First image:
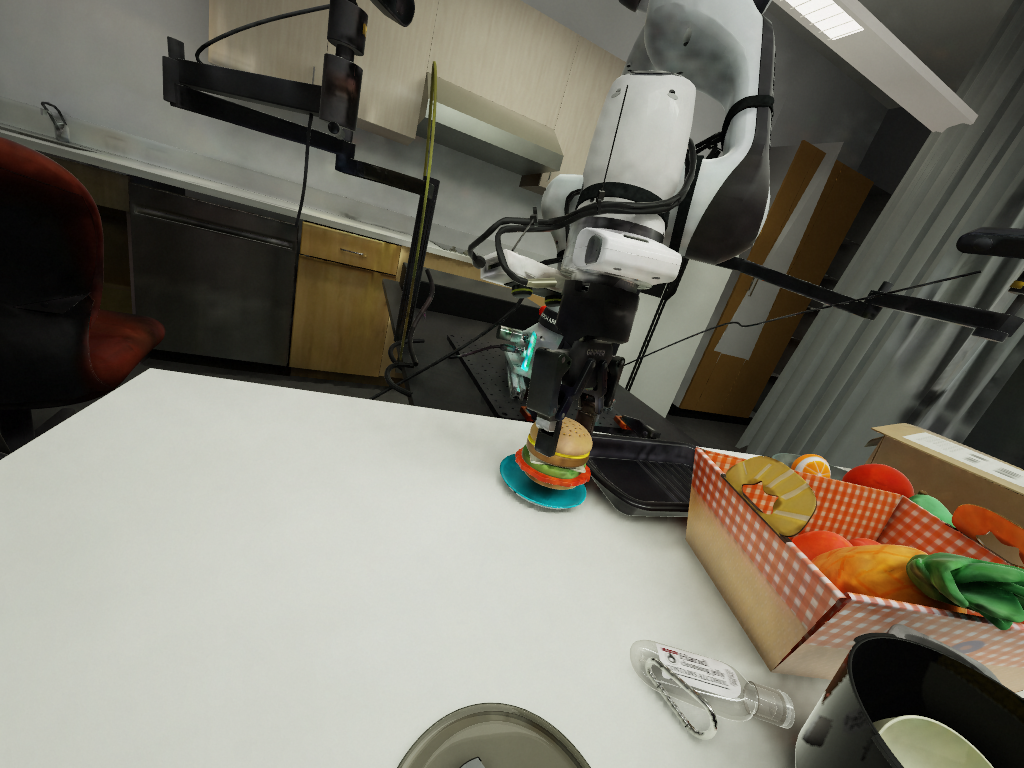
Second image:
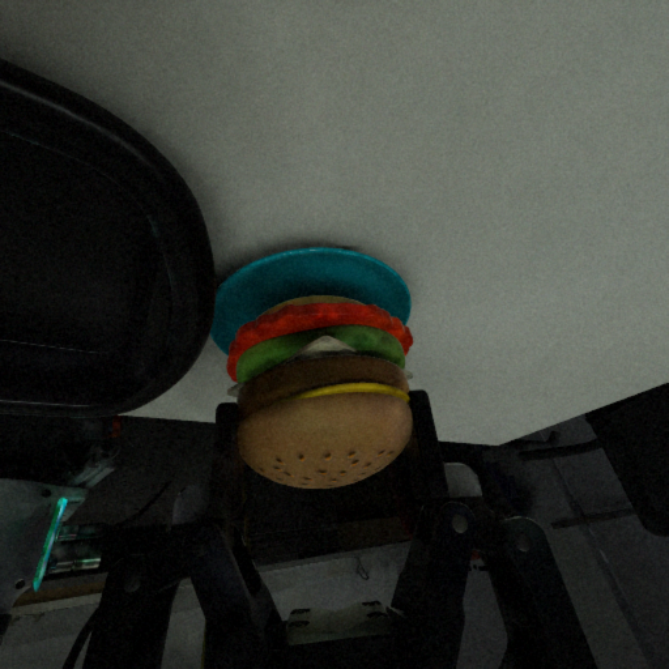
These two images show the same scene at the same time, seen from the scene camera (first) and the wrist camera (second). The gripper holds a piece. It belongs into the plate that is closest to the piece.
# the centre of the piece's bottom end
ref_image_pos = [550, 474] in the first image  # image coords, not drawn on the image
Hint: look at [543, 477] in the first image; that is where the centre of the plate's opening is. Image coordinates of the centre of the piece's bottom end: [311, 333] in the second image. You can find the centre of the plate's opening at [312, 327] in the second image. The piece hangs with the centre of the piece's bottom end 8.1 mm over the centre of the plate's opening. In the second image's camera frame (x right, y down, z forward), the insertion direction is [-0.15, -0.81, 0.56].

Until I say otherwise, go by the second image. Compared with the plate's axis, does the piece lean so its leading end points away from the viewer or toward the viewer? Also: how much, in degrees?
toward, 5 degrees
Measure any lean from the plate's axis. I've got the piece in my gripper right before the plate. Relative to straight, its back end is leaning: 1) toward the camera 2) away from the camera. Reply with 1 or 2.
2
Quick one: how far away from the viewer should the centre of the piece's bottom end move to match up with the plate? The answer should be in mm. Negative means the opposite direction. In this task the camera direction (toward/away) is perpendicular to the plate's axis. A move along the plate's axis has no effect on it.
6.3
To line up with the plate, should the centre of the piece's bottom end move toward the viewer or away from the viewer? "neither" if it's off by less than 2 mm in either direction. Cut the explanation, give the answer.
away
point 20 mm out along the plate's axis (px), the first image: [548, 462]
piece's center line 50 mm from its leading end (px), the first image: [561, 433]
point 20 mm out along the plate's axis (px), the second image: [317, 361]
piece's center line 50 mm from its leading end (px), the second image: [324, 441]
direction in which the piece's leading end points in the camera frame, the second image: [-0.13, -0.86, 0.50]
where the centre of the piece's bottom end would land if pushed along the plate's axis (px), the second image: [309, 319]
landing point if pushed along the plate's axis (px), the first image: [548, 480]
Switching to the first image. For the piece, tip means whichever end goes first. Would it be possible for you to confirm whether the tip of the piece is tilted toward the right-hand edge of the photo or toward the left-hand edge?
It is tilted toward the right-hand edge.
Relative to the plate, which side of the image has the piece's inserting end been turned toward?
Right
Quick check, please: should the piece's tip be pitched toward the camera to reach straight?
No
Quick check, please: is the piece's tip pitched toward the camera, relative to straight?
Yes
